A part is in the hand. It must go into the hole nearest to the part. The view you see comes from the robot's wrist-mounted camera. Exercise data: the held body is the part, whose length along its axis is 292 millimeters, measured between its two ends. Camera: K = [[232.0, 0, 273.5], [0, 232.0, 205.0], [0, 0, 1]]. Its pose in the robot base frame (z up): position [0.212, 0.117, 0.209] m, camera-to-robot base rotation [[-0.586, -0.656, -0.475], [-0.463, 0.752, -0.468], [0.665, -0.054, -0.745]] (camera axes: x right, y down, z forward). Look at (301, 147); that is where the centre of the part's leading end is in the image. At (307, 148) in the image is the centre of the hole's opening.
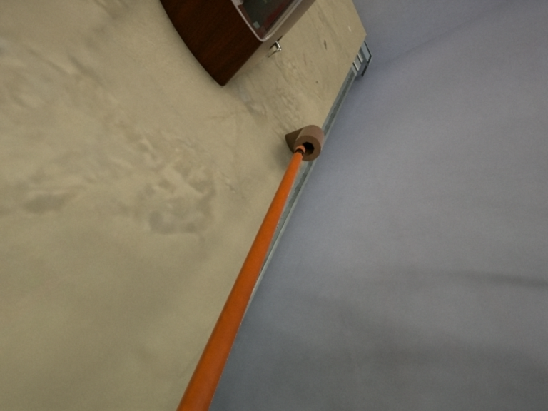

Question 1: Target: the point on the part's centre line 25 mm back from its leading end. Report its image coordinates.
(297, 157)

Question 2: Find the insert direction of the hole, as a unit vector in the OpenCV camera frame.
[0.26, -0.55, 0.79]

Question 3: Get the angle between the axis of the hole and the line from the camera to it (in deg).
22.2

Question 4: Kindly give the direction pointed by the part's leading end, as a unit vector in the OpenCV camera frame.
[0.25, -0.57, 0.78]

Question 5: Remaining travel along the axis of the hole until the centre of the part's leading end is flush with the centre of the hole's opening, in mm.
Hard to tell from this far: about 3 to 30 mm. A closer look would settle it.

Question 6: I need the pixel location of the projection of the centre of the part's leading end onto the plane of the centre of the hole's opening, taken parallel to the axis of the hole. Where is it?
(303, 143)

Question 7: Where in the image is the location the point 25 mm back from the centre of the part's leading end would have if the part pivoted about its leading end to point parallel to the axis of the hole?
(297, 156)

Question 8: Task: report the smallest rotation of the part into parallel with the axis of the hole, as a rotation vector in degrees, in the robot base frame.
[0, 1, -1]

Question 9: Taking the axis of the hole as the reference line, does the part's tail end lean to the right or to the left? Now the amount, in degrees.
1.2 deg right

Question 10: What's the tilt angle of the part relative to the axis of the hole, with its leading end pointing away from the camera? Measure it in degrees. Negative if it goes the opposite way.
-0.9

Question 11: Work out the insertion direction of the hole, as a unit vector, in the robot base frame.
[-0.17, -0.91, -0.38]

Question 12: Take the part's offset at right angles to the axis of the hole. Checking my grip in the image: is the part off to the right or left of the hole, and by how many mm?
Left, 6 mm

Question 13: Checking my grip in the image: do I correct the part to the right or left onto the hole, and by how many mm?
Right, 6 mm

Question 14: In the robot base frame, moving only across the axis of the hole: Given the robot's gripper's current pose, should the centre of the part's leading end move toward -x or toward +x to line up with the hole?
-x

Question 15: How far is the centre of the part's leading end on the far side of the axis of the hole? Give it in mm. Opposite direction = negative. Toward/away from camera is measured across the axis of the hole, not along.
-4

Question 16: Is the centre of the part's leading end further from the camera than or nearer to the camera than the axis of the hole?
nearer

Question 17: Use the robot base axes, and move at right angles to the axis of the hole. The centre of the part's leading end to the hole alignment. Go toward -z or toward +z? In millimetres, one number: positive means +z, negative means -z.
+1
